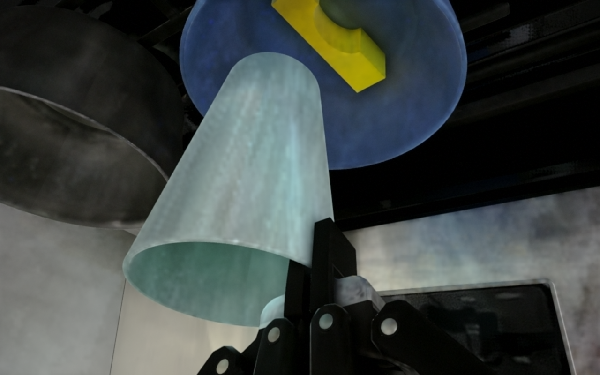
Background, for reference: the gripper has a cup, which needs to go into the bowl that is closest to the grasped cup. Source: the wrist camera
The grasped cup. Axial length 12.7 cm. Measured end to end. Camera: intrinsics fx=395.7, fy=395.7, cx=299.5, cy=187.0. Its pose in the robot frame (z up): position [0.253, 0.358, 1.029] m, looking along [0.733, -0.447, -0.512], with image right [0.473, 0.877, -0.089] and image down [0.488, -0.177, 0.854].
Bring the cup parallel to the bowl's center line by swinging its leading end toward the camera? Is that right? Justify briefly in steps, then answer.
If it were straight, the cup would be seen about 46° from end-on
It's seen about 40° from end-on
Its rear end leans 46 - 40 = 6° toward the camera, so its leading end points away from the camera
Final answer: yes

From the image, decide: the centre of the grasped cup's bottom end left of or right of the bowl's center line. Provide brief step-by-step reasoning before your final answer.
Leading end at (274, 89), bowl at (318, 92)
Gap along the axis ≈ 3.8 mm
Pushed straight in, it lands at (274, 85)
Its miss has a component of 44.5 px left
Scale that way ≈ 1.64 px/mm
Offset = 44.5 / 1.64 = 27.1 mm
Final answer: left

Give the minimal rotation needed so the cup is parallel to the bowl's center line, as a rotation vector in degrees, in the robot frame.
[3, 5, 0]

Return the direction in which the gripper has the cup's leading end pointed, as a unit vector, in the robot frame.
[0.09, -0.04, -1.00]
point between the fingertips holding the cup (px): (324, 239)
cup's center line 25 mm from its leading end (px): (268, 118)
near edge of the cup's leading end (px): (276, 51)
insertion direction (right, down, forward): [0.09, -0.85, 0.51]
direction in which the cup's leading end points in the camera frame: [0.09, -0.80, 0.59]
